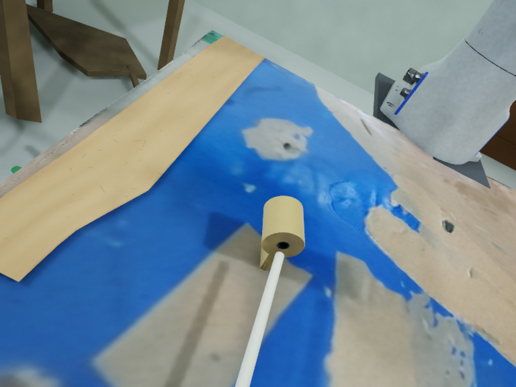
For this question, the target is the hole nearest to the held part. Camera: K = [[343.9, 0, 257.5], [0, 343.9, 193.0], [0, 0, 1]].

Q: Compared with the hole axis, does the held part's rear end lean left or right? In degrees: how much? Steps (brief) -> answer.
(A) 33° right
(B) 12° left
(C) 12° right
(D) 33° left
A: Leading end at [280, 253]
50 mm back along its center line: [262, 316]
If it were straight, that would be at [279, 322]
The difference has a component of 17.2 px left
At about 1.64 px/mm, that's 17.2 / 1.64 = 10.5 mm
Its rear end leans asin(10.5 / 50) = 12° that way, so its leading end points right
Final answer: B
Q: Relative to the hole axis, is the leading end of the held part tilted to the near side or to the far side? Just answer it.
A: far side
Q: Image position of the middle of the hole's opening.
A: [283, 245]
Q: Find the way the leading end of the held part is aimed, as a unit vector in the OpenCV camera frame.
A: [0.26, -0.63, 0.73]
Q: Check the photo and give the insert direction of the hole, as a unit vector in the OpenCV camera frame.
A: [0.05, -0.71, 0.70]
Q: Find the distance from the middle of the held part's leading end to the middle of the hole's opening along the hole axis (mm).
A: 7.2 mm
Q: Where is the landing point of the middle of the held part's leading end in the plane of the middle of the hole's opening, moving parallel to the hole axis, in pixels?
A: [280, 245]
